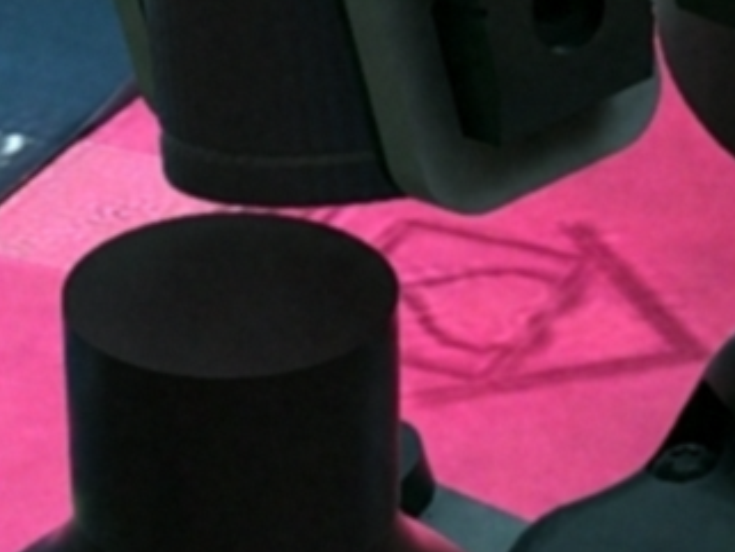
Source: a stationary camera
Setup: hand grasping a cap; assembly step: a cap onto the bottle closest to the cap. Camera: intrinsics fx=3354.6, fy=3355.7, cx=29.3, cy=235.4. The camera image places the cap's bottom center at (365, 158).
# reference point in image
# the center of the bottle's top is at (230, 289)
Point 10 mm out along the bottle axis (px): (226, 182)
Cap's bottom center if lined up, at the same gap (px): (225, 176)

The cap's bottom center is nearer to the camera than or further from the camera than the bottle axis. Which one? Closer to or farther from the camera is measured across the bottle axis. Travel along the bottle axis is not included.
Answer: Further

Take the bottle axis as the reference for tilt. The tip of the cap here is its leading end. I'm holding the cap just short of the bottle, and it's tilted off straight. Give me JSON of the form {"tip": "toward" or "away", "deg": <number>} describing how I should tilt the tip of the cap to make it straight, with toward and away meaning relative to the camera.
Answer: {"tip": "away", "deg": 13}

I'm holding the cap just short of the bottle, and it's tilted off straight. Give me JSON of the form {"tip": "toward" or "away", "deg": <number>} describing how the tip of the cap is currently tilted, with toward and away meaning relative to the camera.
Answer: {"tip": "toward", "deg": 13}
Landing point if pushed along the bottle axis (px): (367, 270)
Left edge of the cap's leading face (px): (164, 182)
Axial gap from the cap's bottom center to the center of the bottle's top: 10.5 mm
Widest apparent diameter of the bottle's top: 338 px
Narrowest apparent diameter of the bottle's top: 166 px

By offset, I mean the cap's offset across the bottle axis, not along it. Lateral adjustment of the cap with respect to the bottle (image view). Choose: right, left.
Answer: Left

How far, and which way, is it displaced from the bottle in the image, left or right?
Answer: 11.3 mm right
